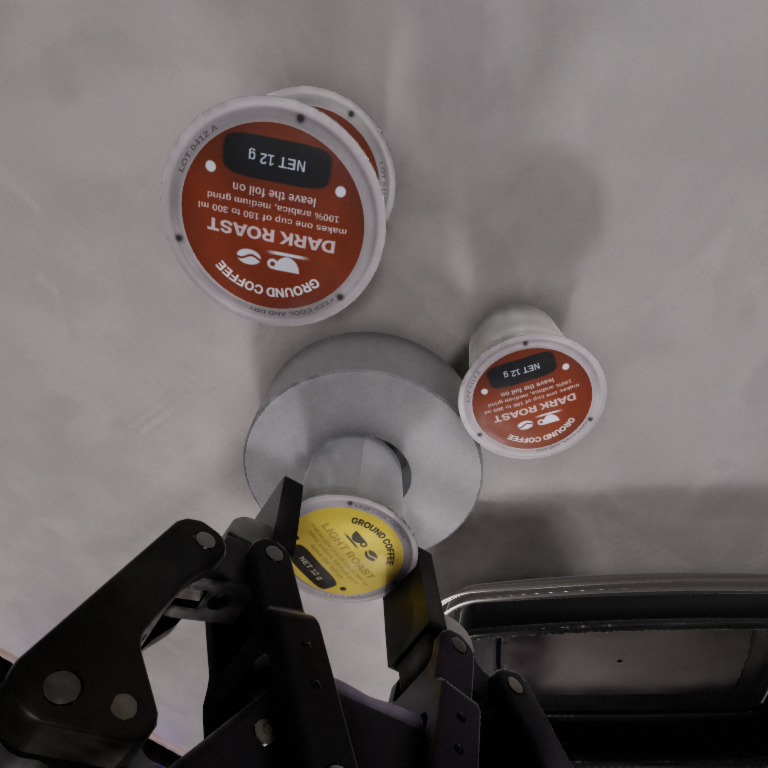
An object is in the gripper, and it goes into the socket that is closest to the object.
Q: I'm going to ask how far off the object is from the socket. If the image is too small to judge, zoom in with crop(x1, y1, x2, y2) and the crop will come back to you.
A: crop(230, 400, 450, 620)
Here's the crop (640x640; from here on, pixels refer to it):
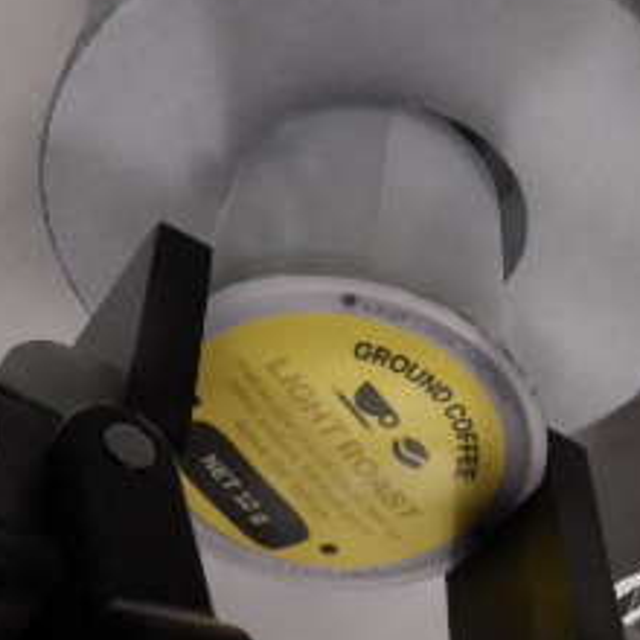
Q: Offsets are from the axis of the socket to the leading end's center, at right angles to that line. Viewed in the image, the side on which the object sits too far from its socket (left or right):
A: Left
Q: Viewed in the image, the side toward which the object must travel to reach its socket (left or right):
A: Right
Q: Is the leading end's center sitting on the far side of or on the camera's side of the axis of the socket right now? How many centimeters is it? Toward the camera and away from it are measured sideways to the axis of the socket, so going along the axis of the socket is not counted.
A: 0.30 cm to the camera's side
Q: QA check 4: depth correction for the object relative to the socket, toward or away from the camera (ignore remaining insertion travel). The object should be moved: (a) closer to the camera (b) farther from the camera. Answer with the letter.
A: b
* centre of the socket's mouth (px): [384, 220]
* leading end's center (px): [366, 202]
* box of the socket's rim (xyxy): [241, 101, 528, 329]
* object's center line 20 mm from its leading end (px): [351, 300]
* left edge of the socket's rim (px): [241, 198]
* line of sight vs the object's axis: 39 degrees
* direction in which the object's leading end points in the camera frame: [0.05, -0.50, 0.87]
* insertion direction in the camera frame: [0.06, -0.49, 0.87]
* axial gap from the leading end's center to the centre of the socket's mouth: 0.06 cm
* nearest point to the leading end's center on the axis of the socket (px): [383, 222]
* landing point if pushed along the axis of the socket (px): [367, 200]
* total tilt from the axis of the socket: 0 degrees
